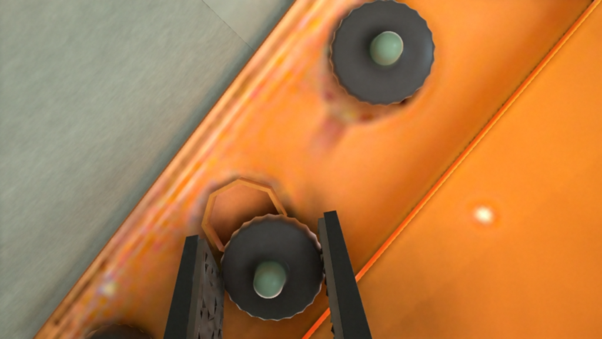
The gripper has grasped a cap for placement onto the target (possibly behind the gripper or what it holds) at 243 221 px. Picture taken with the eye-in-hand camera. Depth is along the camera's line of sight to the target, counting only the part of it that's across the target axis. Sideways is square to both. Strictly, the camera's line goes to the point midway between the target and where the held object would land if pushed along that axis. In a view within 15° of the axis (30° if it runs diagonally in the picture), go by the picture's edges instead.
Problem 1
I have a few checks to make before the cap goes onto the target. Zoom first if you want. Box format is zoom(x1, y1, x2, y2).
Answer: zoom(160, 79, 420, 339)
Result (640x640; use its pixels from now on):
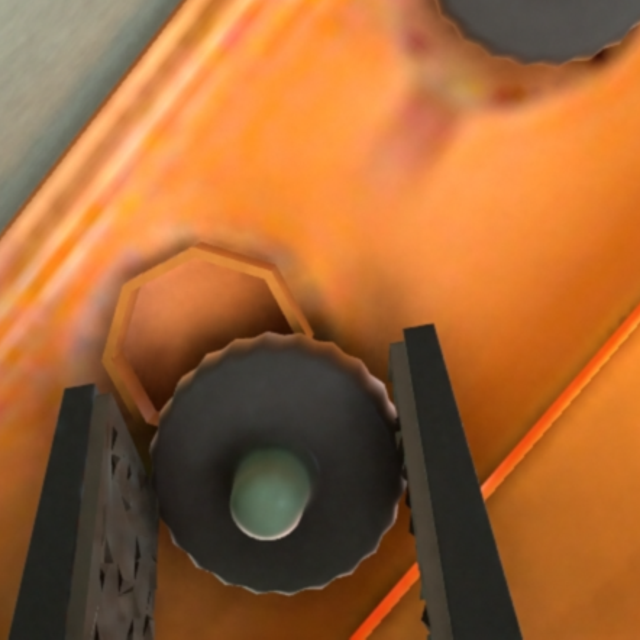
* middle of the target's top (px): (205, 351)
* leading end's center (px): (281, 453)
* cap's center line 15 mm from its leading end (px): (271, 486)
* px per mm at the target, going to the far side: 6.7
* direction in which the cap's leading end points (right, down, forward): [0.03, -0.10, 0.99]
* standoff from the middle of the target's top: 3.1 mm
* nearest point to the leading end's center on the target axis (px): (201, 356)
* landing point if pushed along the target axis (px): (284, 447)
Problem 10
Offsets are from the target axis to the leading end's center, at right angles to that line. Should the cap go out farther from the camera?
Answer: No
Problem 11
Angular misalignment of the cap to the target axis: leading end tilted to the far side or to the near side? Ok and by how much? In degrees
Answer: 1° to the far side
